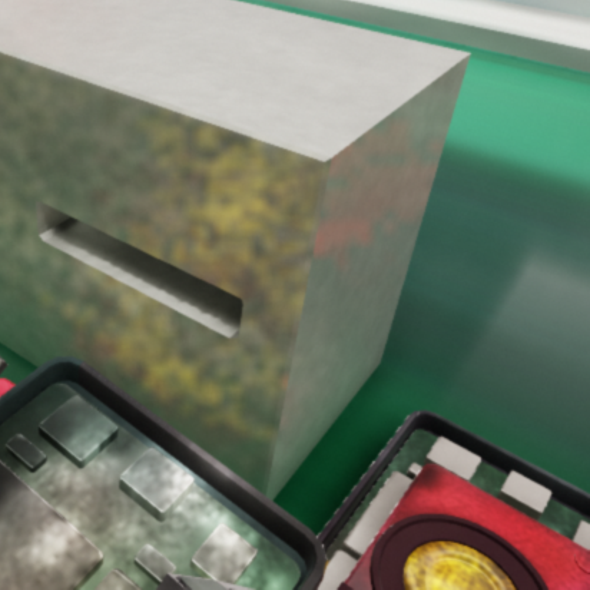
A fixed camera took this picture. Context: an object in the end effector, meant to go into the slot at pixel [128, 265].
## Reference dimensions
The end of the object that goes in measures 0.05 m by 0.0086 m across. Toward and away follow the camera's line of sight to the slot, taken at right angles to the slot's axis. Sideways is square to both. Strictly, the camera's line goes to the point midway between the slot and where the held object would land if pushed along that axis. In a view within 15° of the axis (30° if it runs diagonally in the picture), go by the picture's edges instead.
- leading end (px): (184, 451)
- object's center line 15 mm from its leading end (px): (117, 522)
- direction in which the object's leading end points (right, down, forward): [0.65, -0.47, 0.60]
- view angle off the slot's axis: 51°
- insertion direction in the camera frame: [0.64, -0.43, 0.64]
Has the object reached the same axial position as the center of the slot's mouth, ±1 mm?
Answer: no
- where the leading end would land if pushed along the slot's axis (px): (278, 355)
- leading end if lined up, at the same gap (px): (26, 336)
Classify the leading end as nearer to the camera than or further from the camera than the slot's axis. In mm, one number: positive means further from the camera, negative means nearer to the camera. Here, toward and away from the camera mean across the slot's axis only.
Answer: -15.8
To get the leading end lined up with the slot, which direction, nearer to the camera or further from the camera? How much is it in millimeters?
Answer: 15.8 mm further
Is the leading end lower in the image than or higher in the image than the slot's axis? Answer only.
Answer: lower
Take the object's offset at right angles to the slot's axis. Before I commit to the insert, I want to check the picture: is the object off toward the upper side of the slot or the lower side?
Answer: It's off toward the lower side in the picture.
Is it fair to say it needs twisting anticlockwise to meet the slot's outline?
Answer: Yes
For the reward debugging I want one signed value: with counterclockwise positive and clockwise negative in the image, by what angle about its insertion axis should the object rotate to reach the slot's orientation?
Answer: 6°
